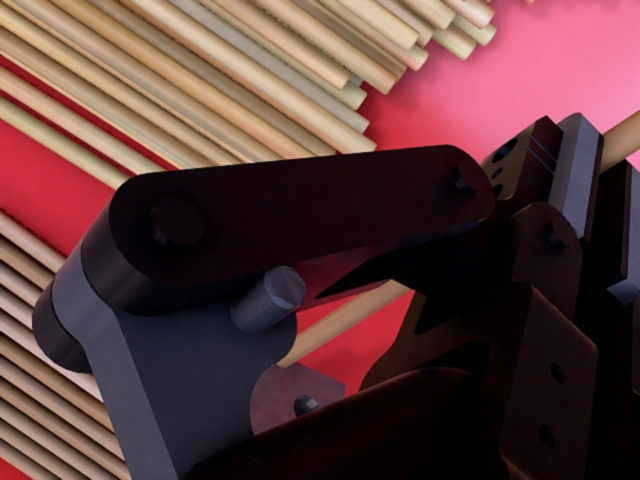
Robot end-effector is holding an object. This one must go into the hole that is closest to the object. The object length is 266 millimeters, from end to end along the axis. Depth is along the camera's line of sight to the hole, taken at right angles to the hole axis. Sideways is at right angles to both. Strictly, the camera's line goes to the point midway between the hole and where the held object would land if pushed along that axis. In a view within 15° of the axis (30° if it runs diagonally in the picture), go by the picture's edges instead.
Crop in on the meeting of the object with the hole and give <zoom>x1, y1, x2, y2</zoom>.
<zoom>130, 210, 360, 440</zoom>
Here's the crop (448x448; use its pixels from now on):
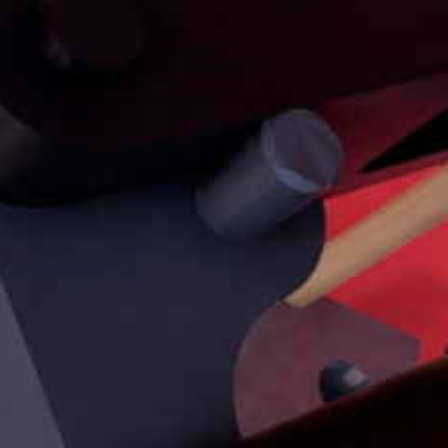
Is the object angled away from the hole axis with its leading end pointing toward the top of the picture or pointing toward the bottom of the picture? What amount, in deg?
5 degrees up
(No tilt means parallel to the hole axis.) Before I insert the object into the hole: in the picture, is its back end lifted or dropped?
Dropped
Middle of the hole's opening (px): [344, 389]
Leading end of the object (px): [294, 288]
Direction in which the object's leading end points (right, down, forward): [-0.57, 0.46, 0.68]
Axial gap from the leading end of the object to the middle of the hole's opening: 2.5 mm
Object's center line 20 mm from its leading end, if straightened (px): [357, 235]
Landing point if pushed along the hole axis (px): [286, 294]
